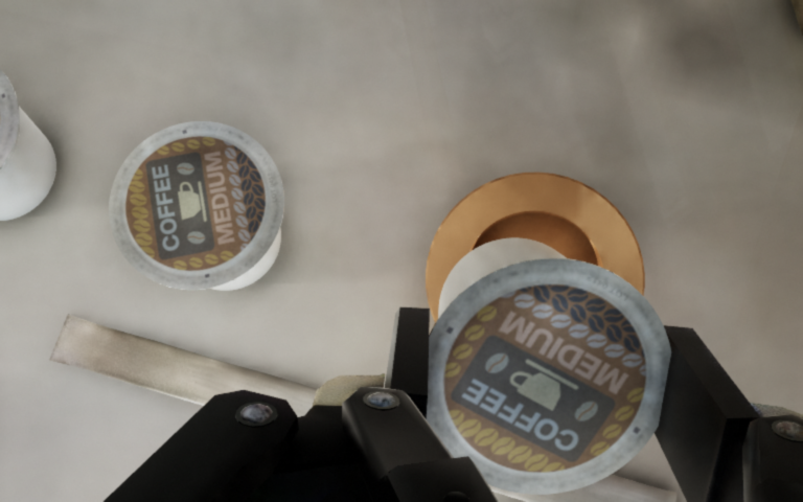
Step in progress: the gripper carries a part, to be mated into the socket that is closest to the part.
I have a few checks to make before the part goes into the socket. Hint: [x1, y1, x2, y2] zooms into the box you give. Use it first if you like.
[330, 110, 680, 460]
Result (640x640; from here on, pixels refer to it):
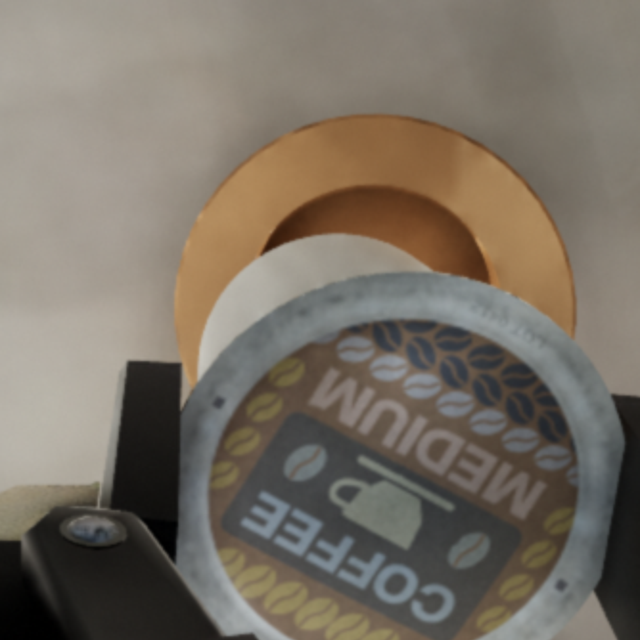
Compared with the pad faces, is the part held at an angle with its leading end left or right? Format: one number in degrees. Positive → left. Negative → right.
3
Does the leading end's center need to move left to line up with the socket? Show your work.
Leading end at (330, 360), socket at (371, 312)
Gap along the axis ≈ 35.1 mm
Pushed straight in, it lands at (335, 327)
Its miss has a component of 35.2 px left
Scale that way ≈ 6.29 px/mm
Offset = 35.2 / 6.29 = 5.6 mm
Answer: No
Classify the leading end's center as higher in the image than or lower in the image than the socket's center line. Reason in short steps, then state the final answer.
Leading end at (330, 360), socket at (371, 312)
Gap along the axis ≈ 35.1 mm
Pushed straight in, it lands at (335, 327)
Its miss has a component of 15.2 px toward the bottom of the picture
Scale that way ≈ 6.16 px/mm
Offset = 15.2 / 6.16 = 2.5 mm
Answer: Lower
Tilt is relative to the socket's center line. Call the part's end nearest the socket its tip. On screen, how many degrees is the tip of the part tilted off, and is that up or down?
10°, up
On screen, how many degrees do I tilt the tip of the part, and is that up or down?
10°, down
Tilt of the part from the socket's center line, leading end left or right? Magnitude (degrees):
Left, 10 degrees
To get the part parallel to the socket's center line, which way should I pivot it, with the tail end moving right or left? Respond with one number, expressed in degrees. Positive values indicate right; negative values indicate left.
-10
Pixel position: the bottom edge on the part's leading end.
(325, 483)
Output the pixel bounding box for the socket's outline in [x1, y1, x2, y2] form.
[243, 185, 502, 438]
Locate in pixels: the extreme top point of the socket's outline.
(372, 184)
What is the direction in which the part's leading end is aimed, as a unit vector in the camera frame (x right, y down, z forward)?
[-0.02, -0.26, 0.97]
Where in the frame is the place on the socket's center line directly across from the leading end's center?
(372, 343)
